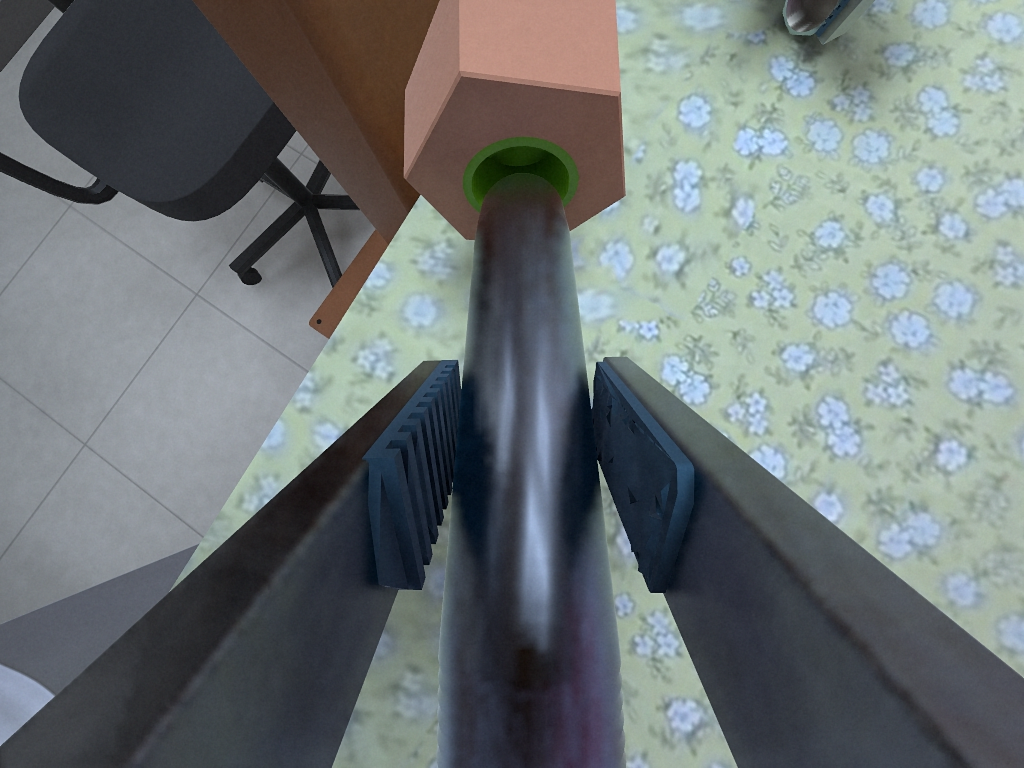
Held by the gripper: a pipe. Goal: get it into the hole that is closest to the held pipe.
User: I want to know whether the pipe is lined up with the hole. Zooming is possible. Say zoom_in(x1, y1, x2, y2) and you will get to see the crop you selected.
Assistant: zoom_in(270, 130, 780, 640)
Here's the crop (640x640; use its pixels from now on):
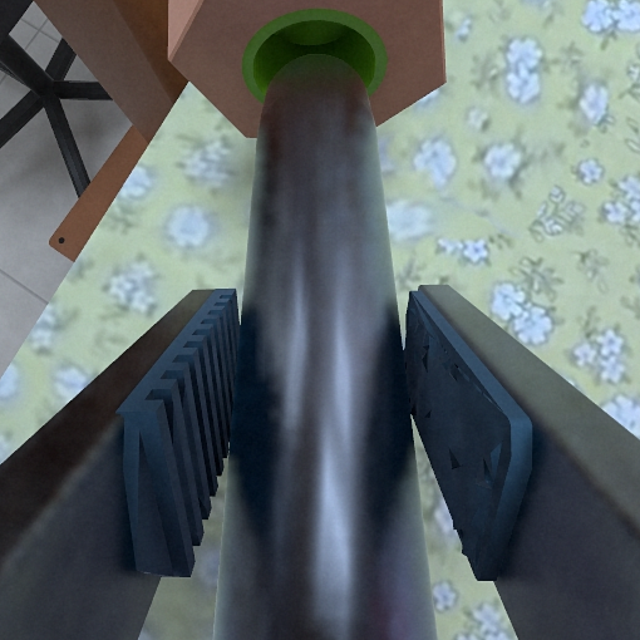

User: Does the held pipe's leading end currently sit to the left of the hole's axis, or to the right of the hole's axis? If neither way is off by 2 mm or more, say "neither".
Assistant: neither

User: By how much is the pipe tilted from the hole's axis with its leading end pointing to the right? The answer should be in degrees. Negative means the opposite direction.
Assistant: 0

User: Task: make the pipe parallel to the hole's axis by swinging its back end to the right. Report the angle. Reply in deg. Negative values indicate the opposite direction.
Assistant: 0

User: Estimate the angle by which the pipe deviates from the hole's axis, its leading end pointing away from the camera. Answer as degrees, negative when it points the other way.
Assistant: 21
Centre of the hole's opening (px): (314, 73)
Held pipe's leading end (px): (316, 105)
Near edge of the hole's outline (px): (312, 20)
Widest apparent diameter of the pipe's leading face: 102 px
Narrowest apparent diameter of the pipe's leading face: 96 px
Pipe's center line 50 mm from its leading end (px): (318, 243)
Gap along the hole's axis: 11 mm
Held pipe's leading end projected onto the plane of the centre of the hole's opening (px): (315, 69)
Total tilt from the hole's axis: 21 deg
